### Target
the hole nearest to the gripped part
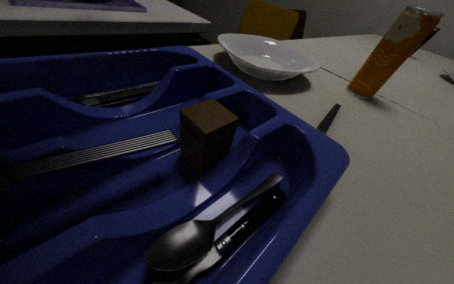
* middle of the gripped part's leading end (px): x=175, y=134
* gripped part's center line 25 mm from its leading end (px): x=143, y=142
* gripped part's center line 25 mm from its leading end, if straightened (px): x=145, y=147
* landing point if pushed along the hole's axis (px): x=185, y=130
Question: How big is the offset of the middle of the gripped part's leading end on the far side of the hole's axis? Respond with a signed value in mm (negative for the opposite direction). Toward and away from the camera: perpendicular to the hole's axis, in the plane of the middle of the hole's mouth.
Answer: +8.4
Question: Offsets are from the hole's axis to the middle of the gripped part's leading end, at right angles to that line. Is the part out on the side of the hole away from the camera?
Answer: Yes
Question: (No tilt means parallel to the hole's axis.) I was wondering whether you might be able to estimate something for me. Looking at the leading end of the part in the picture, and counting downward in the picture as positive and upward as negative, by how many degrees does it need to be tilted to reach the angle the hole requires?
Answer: -8°
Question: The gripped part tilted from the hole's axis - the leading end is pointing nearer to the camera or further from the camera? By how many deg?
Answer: further, 2°
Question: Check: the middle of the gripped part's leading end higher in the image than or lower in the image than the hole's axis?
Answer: higher
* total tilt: 8°
